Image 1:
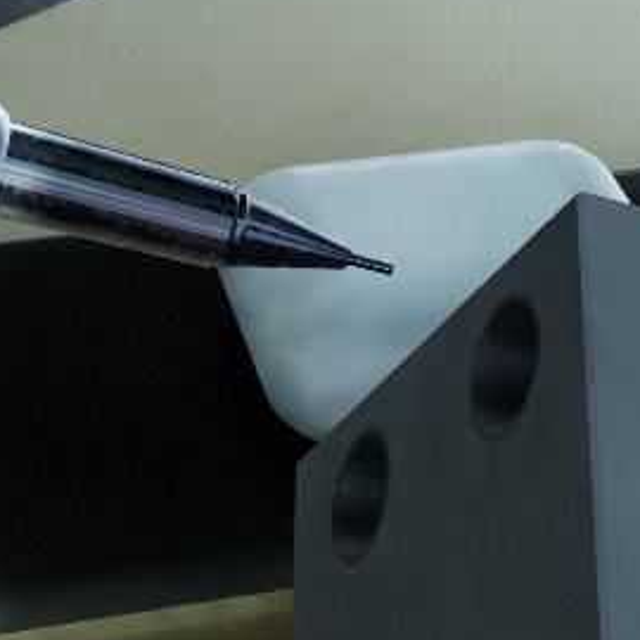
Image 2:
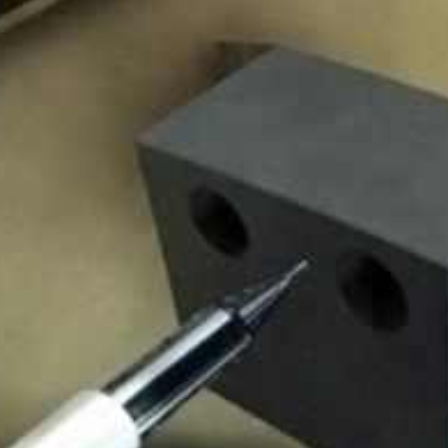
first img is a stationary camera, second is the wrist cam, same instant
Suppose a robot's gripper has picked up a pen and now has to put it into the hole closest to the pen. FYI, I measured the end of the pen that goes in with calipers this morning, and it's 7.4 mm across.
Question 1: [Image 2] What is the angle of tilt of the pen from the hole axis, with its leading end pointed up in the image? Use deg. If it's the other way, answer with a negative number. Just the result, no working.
1

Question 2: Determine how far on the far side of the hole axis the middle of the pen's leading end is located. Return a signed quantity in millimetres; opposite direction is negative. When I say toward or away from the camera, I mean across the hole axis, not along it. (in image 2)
-4.5

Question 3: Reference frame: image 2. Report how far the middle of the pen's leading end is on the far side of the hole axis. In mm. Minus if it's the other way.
-4.5

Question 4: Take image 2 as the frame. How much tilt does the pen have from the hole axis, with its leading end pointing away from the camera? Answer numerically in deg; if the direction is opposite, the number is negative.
1
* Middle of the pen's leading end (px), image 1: (391, 269)
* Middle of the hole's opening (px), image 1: (504, 365)
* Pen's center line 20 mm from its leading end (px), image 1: (166, 211)
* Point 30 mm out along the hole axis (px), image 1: (156, 291)
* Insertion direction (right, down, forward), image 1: [0.85, 0.25, 0.47]
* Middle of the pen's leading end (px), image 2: (305, 265)
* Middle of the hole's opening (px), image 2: (370, 291)
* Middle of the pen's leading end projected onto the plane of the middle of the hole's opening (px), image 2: (348, 230)
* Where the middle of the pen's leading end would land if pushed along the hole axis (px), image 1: (485, 291)

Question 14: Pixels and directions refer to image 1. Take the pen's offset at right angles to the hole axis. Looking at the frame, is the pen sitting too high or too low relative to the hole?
Too high

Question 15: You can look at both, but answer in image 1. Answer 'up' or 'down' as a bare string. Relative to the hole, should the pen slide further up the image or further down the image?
down
